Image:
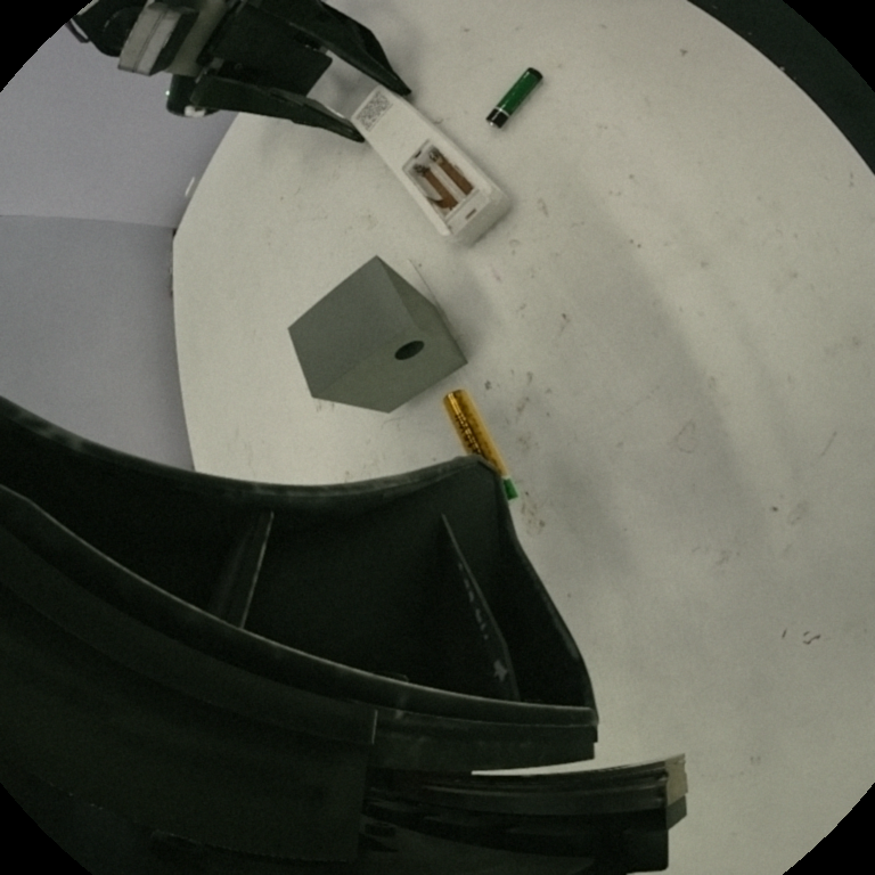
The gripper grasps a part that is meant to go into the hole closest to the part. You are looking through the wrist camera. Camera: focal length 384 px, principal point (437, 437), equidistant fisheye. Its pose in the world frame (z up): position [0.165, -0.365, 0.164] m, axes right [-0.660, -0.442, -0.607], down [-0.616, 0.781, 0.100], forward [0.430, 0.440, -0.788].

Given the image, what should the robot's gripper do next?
Tilt the part's tail end 9° away from the viewer, pivoting on its leading end. Move the part 6.9 mm to the left and 5.5 mm away from the viewer. Then guide it straight in.
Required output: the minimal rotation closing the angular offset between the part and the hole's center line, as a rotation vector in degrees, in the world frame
[-4, -8, -4]
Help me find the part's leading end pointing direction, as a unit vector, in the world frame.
[0.93, -0.33, -0.15]
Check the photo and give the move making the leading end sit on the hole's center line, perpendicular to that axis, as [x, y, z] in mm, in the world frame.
[3.5, 8.1, -0.9]
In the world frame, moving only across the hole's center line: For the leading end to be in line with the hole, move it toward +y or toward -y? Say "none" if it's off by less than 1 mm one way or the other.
+y
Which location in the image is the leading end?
(454, 397)
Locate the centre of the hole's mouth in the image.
(409, 350)
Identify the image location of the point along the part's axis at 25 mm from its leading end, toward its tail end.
(483, 457)
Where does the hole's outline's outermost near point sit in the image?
(405, 344)
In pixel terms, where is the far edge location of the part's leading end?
(456, 402)
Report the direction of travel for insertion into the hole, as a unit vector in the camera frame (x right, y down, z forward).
[-0.43, -0.87, 0.22]
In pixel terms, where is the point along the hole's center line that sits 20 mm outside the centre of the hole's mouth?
(431, 392)
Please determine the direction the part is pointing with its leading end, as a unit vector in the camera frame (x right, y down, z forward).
[-0.37, -0.85, 0.38]
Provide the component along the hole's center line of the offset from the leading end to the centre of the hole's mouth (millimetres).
27.6 mm
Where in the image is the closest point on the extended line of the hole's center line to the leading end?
(439, 409)
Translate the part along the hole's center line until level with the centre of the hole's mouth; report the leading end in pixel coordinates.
(422, 336)
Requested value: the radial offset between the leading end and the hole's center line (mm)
8.8 mm
